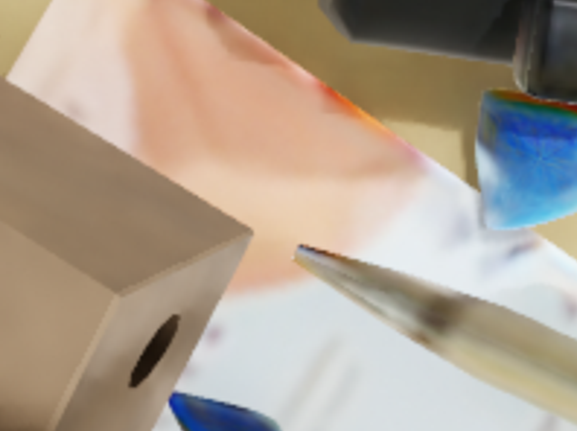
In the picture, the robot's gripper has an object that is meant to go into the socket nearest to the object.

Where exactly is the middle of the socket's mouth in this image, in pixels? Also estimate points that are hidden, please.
[154, 351]

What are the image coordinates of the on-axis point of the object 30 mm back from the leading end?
[551, 370]

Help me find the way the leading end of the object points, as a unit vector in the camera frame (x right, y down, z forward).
[-0.90, -0.43, -0.02]

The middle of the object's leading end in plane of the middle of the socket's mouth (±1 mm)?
No

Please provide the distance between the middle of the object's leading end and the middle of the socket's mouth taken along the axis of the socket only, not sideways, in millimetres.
7.6 mm

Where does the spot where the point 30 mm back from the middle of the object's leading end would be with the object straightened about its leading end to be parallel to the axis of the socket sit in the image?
[542, 402]

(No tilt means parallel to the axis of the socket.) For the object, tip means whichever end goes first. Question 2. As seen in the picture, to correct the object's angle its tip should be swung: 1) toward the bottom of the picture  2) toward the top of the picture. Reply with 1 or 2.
2

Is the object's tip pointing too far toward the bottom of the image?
Yes

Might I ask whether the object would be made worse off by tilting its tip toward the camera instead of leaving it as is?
Yes

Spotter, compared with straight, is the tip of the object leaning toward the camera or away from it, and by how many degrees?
Toward the camera, 12.0°
